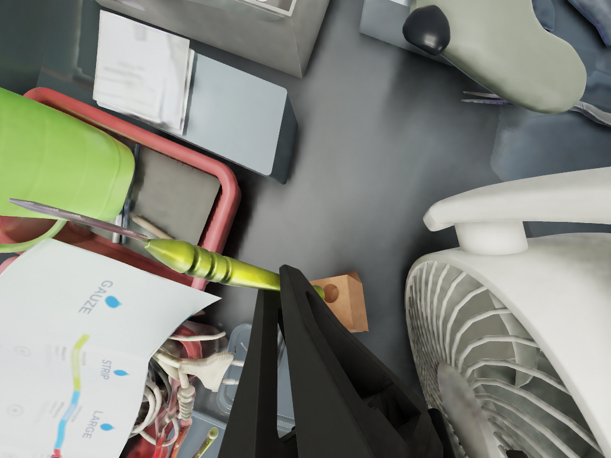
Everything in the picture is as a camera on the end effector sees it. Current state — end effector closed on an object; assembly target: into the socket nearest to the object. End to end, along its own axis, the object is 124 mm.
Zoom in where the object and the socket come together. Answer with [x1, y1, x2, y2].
[280, 250, 380, 350]
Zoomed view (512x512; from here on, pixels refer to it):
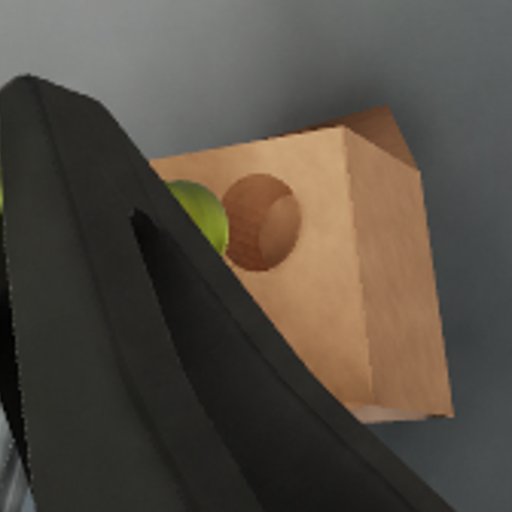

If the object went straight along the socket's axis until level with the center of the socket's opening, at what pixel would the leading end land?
[236, 249]

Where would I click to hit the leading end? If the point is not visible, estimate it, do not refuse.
[193, 234]

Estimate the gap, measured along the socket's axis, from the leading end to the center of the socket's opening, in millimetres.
11.5

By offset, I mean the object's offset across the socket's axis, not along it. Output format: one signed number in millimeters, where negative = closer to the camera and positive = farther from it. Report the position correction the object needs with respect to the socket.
-1.6

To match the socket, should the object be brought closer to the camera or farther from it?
Closer

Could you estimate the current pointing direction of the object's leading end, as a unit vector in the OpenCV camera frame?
[0.51, 0.35, 0.78]

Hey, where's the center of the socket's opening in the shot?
[257, 222]
